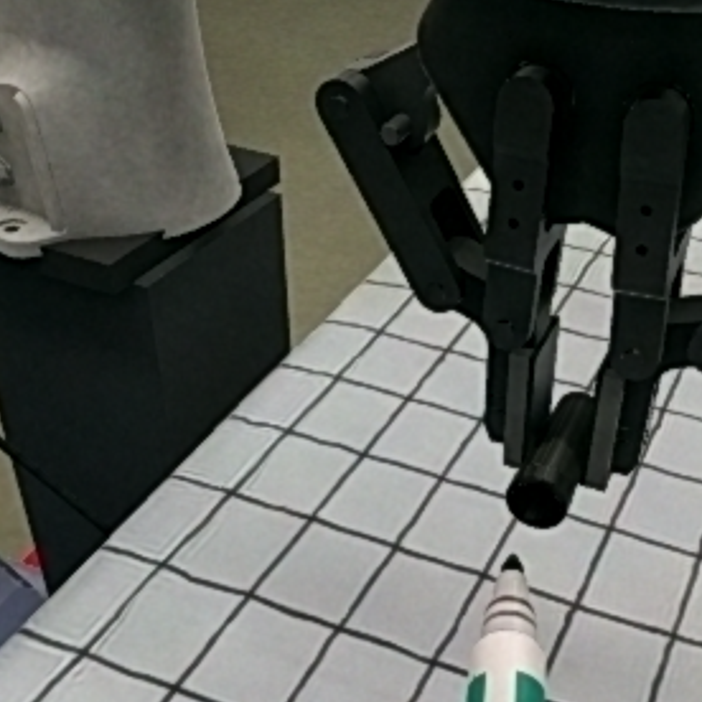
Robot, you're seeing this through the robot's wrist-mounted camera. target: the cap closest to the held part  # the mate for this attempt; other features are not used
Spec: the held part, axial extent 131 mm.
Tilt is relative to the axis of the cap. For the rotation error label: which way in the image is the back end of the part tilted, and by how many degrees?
Right, 16°
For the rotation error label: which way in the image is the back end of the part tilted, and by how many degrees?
Right, 16°
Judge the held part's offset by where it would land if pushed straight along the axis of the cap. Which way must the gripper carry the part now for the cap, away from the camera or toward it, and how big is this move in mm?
Toward the camera, 2 mm.
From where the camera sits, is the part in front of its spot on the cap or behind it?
behind
